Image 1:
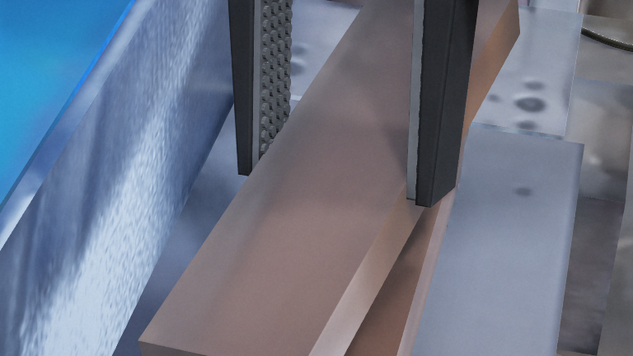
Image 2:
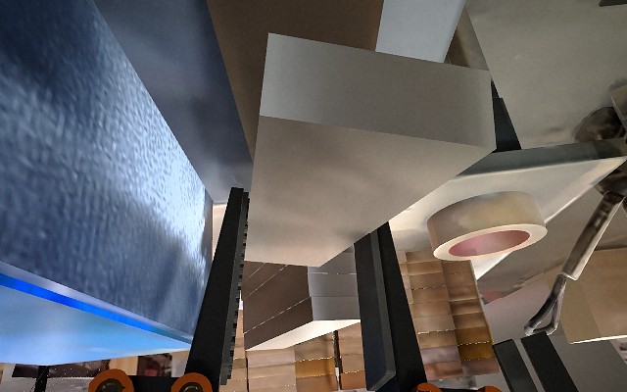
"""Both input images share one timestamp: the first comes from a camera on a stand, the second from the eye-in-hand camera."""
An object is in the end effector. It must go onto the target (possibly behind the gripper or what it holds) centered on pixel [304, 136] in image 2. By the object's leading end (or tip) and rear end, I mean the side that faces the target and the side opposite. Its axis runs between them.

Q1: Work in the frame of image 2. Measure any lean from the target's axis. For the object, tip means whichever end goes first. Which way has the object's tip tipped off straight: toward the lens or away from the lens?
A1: Toward the lens, by 7°.

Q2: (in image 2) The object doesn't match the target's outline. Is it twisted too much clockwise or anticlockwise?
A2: clockwise

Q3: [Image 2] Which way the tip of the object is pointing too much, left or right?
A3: It points too much to the right.

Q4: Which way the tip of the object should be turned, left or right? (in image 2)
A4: It should be turned to the left.

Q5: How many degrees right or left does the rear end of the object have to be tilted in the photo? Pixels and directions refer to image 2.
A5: 9° right.

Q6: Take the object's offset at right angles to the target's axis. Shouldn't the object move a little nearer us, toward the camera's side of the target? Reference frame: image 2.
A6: Yes

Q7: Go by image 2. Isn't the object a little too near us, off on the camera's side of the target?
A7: No

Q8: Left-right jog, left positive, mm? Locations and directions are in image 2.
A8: -1 mm

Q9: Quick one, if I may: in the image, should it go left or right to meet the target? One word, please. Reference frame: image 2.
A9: right

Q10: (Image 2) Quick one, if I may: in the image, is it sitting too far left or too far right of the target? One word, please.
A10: left
